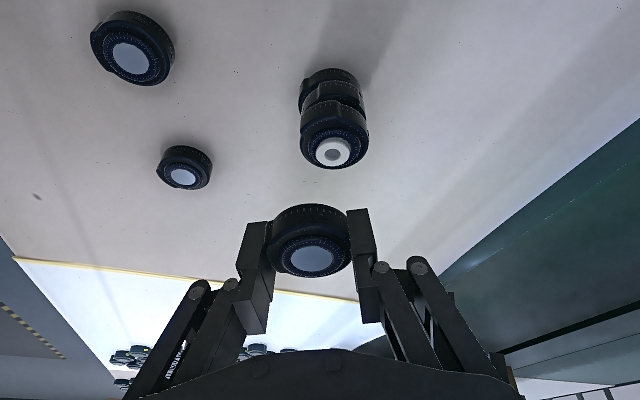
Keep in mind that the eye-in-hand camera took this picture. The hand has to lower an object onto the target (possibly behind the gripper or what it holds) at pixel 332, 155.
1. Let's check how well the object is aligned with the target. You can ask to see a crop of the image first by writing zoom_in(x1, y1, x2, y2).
zoom_in(210, 110, 380, 280)
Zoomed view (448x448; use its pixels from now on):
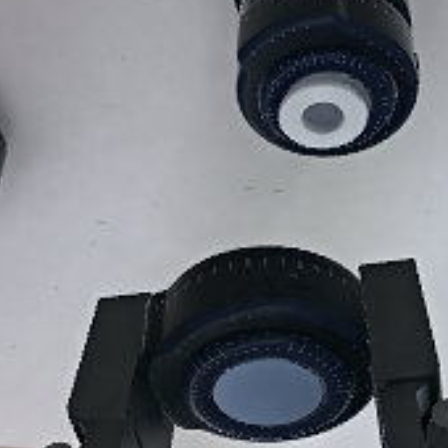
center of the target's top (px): [322, 118]
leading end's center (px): [261, 321]
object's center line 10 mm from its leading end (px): [261, 381]
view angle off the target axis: 44°
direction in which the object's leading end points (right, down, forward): [-0.02, -0.69, 0.72]
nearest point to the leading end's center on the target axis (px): [327, 312]
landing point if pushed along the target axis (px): [267, 128]
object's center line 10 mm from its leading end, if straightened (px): [259, 387]

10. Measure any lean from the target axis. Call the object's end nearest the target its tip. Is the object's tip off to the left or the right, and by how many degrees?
The left, 2°

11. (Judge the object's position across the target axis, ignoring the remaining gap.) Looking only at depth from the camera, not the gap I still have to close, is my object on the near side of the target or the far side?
It's on the far side.

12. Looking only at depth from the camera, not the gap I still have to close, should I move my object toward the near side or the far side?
Toward the near side.

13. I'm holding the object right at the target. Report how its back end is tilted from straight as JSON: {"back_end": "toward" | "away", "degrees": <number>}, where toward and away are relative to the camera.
{"back_end": "toward", "degrees": 8}

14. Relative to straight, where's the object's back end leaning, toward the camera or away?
It's leaning toward the camera.
